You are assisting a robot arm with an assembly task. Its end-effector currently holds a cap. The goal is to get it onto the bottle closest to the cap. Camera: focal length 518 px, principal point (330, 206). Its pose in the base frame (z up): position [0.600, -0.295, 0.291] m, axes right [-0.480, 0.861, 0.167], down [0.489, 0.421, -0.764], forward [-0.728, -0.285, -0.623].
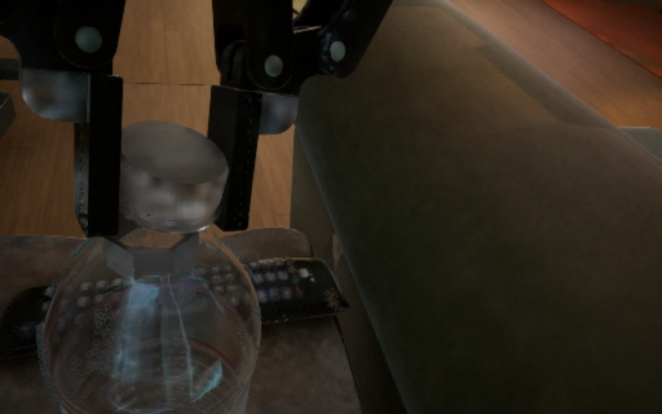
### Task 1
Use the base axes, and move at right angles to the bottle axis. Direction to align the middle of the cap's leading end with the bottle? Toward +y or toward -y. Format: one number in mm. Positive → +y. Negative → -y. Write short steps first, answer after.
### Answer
Move to the right ≈ -3.6 mm, along [-0.71, 0.70, 0.00]
Move away from the viewer ≈ -3.8 mm, along [-0.70, -0.71, 0.00]
y: -3.6 × 0.7 + -3.8 × -0.71 = 0.2 mm
Final answer: 0.2

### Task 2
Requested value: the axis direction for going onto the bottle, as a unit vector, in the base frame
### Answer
[0.00, 0.00, -1.00]

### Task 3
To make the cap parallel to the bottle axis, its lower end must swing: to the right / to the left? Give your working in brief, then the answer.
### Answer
Lower end at (164, 195)
10 mm back along its center line: (174, 164)
If it were straight, that would be at (163, 164)
The difference has a component of 10.4 px to the right
At about 4.15 px/mm, that's 10.4 / 4.15 = 2.5 mm
Its top leans asin(2.5 / 10) = 14° that way, so its lower end points to the left
Final answer: right

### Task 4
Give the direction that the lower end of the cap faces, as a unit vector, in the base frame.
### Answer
[0.17, -0.18, -0.97]

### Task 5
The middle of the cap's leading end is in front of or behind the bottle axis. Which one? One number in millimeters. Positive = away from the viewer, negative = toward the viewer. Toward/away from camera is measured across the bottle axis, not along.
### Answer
3.8

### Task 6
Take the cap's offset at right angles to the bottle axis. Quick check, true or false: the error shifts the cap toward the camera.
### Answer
False

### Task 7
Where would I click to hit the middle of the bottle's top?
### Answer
(151, 221)

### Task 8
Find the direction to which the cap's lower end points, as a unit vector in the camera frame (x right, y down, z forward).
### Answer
[-0.40, 0.75, 0.53]

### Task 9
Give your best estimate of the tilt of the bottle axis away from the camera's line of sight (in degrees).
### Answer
48°

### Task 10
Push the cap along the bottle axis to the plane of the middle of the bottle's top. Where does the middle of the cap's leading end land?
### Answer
(165, 211)

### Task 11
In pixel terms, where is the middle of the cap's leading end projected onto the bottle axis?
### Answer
(150, 204)
